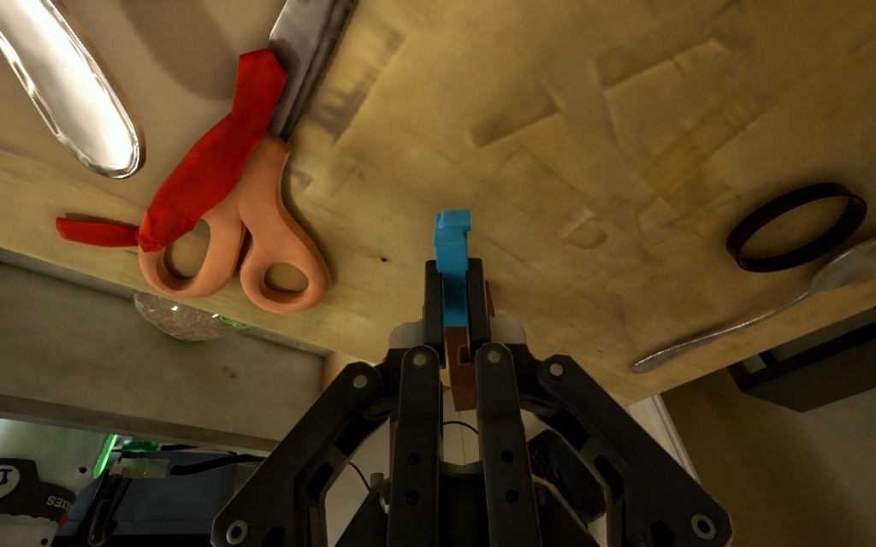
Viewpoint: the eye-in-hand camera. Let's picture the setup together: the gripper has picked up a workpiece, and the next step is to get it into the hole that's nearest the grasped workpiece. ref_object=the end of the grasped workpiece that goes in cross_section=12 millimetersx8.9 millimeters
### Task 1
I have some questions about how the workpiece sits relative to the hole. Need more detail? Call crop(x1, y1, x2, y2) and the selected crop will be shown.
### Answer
crop(380, 230, 540, 390)
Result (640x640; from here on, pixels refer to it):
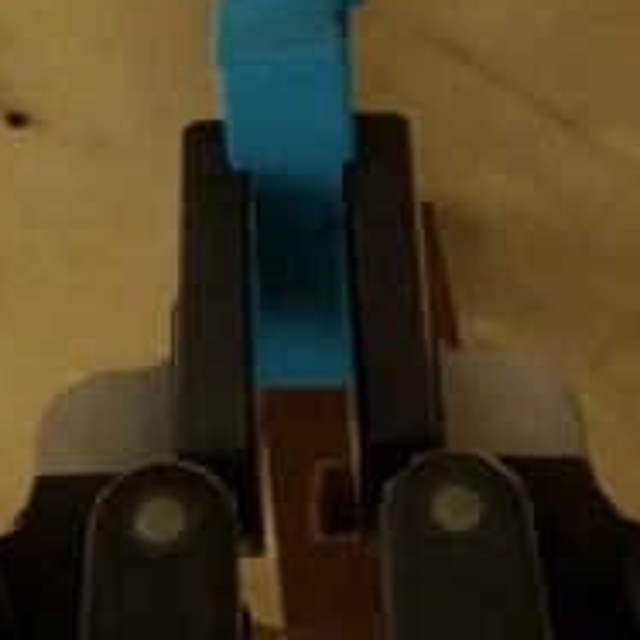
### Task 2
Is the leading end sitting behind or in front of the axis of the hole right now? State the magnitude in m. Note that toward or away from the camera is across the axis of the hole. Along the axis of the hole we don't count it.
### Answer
behind, 0.0027 m
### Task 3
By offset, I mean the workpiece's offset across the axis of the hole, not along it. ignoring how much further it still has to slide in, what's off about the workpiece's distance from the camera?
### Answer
it's too far
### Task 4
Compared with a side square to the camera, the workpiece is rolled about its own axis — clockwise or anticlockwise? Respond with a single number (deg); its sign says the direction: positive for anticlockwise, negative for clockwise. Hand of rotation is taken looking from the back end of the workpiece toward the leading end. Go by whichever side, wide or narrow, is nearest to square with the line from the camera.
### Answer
-3.1
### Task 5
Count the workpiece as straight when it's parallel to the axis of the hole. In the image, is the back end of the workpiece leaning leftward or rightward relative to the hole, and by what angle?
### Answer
Rightward, 1.5°
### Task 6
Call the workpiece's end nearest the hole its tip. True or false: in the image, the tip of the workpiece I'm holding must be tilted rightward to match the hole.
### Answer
True
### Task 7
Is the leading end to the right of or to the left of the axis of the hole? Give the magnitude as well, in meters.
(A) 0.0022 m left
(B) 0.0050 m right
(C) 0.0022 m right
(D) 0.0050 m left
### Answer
D
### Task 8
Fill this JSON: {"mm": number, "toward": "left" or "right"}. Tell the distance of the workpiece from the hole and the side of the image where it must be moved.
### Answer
{"mm": 5.0, "toward": "right"}
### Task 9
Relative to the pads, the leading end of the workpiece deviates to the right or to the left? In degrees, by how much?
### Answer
right, 1.1 deg
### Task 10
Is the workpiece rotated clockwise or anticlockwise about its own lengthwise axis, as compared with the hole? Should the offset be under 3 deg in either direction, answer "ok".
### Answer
clockwise
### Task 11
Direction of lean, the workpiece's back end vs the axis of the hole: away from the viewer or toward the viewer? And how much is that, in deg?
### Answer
away, 1.5 deg
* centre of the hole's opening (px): (366, 496)
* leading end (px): (309, 356)
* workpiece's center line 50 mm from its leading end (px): (283, 26)
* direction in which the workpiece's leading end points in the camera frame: [0.08, 0.67, 0.74]
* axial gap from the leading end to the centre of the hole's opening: 0.0276 m
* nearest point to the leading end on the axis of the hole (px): (355, 372)
